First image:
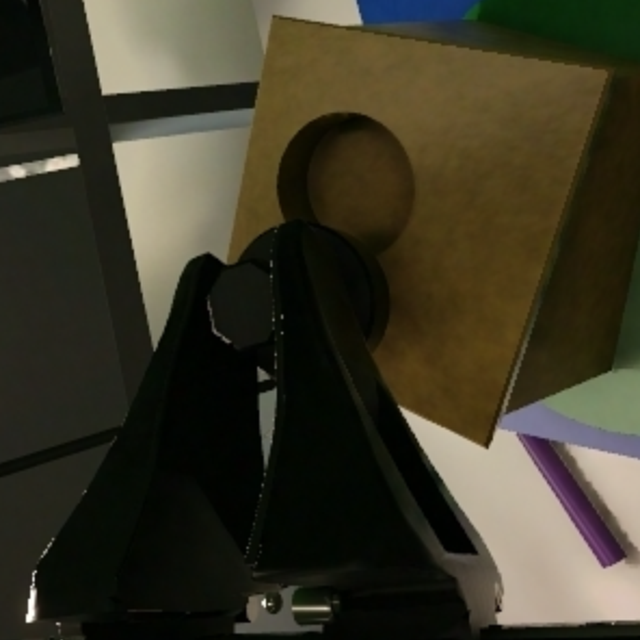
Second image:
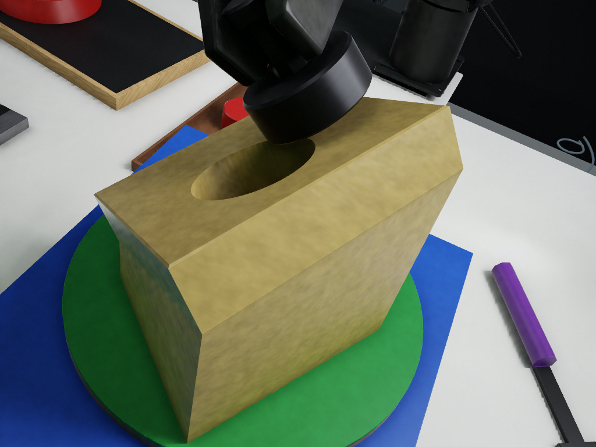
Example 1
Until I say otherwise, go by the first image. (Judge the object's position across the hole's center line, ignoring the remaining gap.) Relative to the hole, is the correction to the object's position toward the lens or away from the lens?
Toward the lens
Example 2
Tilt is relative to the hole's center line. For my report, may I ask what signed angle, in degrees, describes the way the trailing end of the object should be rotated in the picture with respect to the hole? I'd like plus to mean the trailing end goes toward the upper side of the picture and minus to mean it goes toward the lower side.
-10°
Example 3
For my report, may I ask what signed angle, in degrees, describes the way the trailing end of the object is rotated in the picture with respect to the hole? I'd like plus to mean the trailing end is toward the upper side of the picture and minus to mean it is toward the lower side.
+10°
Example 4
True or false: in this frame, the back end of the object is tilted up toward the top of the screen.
True
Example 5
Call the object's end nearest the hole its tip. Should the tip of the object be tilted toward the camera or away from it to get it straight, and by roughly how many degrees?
Toward the camera, 9°
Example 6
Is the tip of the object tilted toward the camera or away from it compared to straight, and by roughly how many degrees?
Away from the camera, 9°
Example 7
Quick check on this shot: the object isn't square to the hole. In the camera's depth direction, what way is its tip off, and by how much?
Away from the camera, 9°
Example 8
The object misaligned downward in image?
Yes
